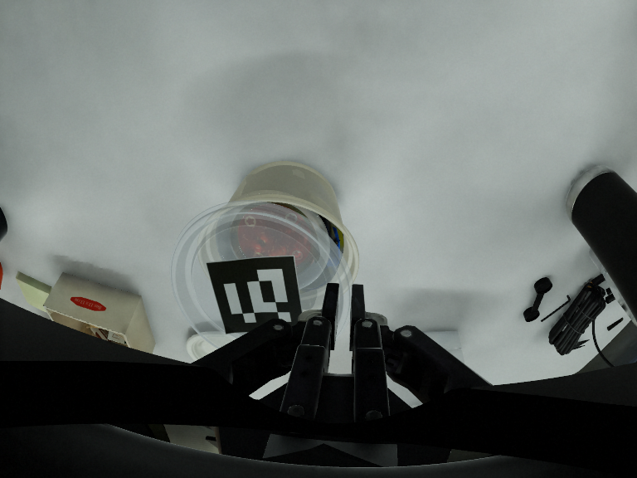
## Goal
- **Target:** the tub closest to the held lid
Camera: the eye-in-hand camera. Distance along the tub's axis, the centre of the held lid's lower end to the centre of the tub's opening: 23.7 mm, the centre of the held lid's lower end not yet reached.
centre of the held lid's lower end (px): (258, 289)
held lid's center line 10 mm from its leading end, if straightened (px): (256, 301)
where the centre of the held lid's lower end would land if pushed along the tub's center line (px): (263, 262)
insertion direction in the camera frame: [0.03, -0.67, 0.74]
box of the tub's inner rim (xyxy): [200, 203, 354, 311]
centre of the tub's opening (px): (276, 266)
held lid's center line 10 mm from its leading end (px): (254, 297)
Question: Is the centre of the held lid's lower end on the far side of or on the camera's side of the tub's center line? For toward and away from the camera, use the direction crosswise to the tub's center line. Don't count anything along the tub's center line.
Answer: camera's side
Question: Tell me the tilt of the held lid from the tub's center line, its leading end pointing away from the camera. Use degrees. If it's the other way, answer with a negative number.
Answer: 18
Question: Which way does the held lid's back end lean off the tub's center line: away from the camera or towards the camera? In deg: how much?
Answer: towards, 18 deg
